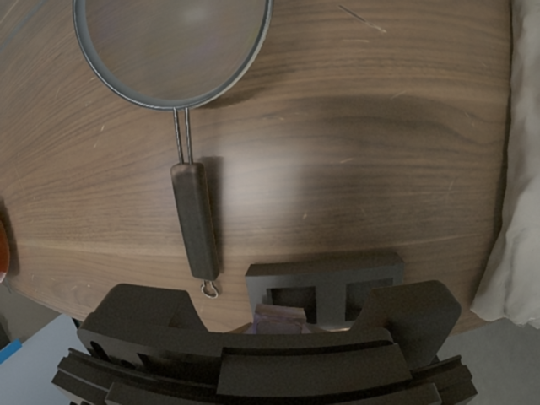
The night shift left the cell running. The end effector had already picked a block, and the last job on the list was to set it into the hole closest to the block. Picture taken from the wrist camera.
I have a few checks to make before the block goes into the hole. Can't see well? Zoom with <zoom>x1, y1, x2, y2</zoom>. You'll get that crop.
<zoom>240, 270, 360, 390</zoom>
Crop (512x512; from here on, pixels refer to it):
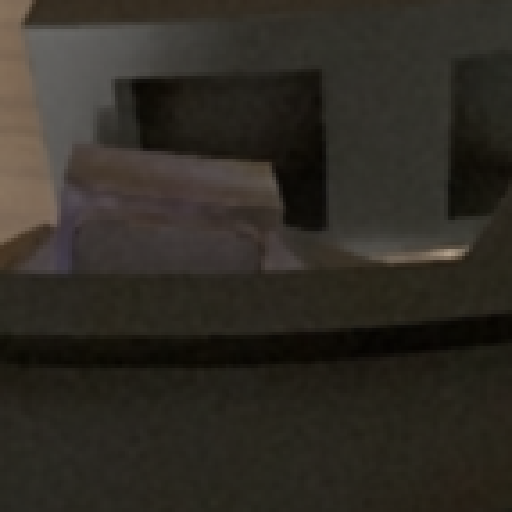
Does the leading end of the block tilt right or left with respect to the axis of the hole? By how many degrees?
Left, 5°
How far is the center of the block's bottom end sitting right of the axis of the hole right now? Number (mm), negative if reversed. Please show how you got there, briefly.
Leading end at [158, 241], hole at [224, 158]
Gap along the axis ≈ 10.6 mm
Pushed straight in, it lands at [166, 202]
Its miss has a component of 51.4 px left
Scale that way ≈ 5.95 px/mm
Offset = 51.4 / 5.95 = 8.6 mm
Answer: -8.6
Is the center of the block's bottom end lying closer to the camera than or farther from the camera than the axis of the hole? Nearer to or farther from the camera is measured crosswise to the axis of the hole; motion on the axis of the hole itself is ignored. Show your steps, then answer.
Leading end at [158, 241], hole at [224, 158]
Gap along the axis ≈ 10.6 mm
Pushed straight in, it lands at [166, 202]
Its miss has a component of 50.7 px farther from the camera
Scale that way ≈ 4.59 px/mm
Offset = 50.7 / 4.59 = 11.0 mm
Answer: Farther
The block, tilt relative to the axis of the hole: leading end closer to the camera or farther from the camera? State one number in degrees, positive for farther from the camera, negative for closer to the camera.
+17
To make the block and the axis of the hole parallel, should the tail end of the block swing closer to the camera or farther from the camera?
Farther
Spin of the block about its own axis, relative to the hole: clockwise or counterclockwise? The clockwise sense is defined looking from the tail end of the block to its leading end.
Clockwise
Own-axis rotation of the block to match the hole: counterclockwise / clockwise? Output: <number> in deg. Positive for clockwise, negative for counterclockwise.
-13
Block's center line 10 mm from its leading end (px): [159, 268]
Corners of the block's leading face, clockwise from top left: [72, 141], [270, 162], [241, 332], [51, 312]
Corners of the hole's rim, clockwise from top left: [111, 78], [321, 68], [328, 229], [136, 236]
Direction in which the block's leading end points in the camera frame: [0.02, 0.08, 1.00]
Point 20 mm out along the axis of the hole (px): [215, 235]
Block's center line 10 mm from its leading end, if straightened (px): [151, 282]
